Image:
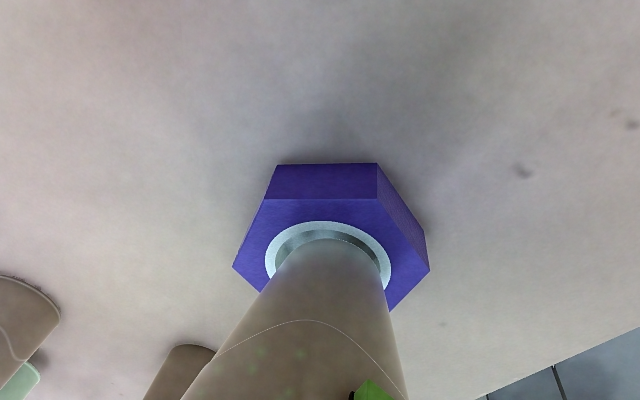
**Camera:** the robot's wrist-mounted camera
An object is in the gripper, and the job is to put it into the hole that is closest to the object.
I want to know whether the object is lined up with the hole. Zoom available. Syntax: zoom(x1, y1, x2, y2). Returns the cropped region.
zoom(200, 130, 470, 400)
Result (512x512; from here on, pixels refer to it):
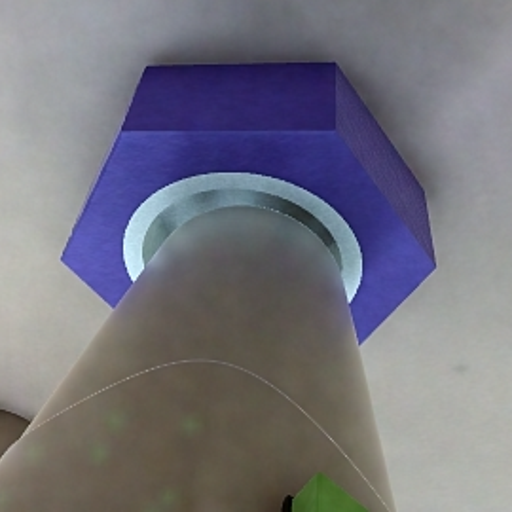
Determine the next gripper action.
Tilt the object's tail end 2.5 deg right and 21.6 deg to the far side, pivoting on its leading end. Move the object 3.1 mm left. Then slide it straight in.
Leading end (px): [245, 295]
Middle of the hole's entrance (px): [240, 264]
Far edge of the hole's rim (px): [233, 328]
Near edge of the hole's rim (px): [250, 189]
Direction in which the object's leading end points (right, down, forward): [0.12, -0.25, 0.96]
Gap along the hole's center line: 13.4 mm
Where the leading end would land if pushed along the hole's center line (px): [249, 266]
